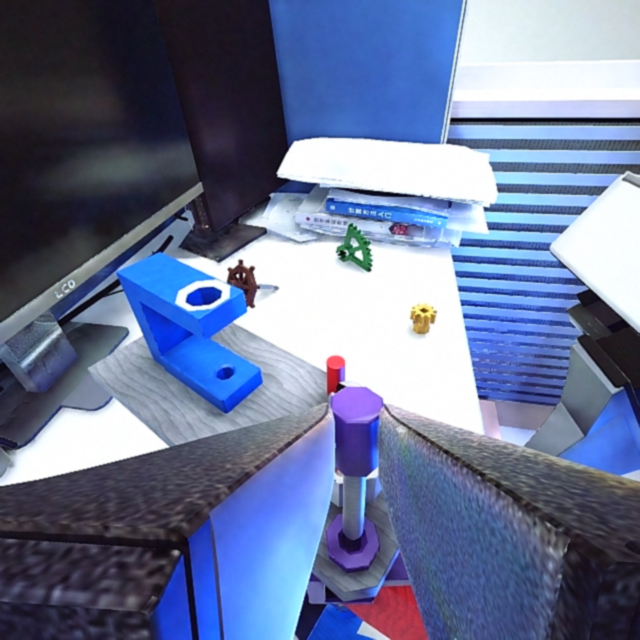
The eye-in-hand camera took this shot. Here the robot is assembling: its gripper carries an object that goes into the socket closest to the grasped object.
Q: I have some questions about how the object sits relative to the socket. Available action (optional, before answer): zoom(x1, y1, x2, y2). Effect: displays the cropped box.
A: zoom(300, 470, 400, 570)
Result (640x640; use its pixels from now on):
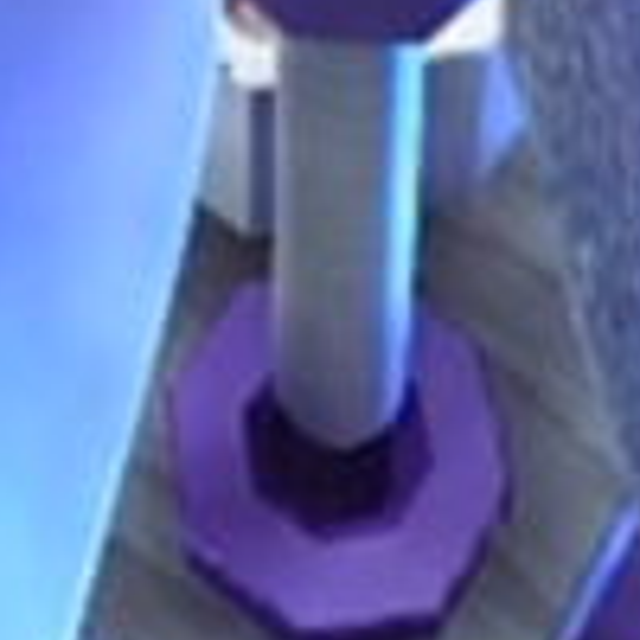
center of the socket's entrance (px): (337, 438)
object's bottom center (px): (337, 412)
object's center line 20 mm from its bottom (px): (344, 196)
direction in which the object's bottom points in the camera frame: [0.03, 0.85, 0.53]
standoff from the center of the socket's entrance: 2 mm
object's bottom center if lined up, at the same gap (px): (337, 423)
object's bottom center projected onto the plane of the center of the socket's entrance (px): (336, 427)

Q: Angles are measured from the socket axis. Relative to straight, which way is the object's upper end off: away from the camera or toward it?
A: Its upper end is off away from the camera.

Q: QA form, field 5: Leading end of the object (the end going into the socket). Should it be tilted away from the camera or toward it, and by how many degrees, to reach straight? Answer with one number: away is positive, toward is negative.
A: 6.6°

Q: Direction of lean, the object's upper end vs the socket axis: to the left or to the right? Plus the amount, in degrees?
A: 0.7 deg left
